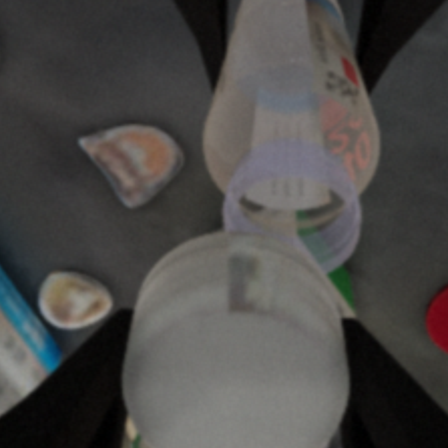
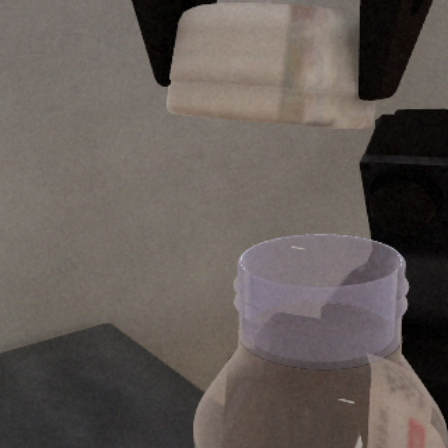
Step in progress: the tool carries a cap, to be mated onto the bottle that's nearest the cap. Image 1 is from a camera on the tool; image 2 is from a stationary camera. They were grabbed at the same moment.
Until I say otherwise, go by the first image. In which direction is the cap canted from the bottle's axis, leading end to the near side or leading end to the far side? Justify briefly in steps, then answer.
Leading end at [236, 318]
20 mm back along its center line: [235, 396]
If it were straight, that would be at [226, 411]
The difference has a component of 13.8 px to the near side
At about 3.82 px/mm, that's 13.8 / 3.82 = 3.6 mm
Its back end leans asin(3.6 / 20) = 10° that way, so its leading end points to the far side
Answer: Far side
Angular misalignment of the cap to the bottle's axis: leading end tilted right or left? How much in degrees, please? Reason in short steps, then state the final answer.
Leading end at [236, 318]
20 mm back along its center line: [235, 396]
If it were straight, that would be at [226, 411]
The difference has a component of 7.9 px right
At about 5.79 px/mm, that's 7.9 / 5.79 = 1.4 mm
Its back end leans asin(1.4 / 20) = 4° that way, so its leading end points left
Answer: 4° left
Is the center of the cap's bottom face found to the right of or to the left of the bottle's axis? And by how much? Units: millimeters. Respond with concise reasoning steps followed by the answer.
Leading end at [236, 318], bottle at [291, 230]
Gap along the axis ≈ 28.6 mm
Pushed straight on, it lands at [246, 228]
Its miss has a component of 44.8 px left
Scale that way ≈ 3.89 px/mm
Offset = 44.8 / 3.89 = 11.5 mm
Answer: 11.5 mm left
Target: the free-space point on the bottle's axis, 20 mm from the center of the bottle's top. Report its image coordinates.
[291, 290]
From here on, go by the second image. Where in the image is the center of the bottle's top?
[319, 258]
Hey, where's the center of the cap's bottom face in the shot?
[266, 121]
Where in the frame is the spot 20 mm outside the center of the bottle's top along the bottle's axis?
[321, 165]
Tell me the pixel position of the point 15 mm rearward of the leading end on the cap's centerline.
[275, 45]
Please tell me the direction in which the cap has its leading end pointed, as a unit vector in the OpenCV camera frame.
[-0.08, 0.96, 0.26]
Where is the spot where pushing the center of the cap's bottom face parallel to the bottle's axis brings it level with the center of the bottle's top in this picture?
[268, 253]
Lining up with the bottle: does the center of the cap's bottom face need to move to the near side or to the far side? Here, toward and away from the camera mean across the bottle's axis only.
Near side
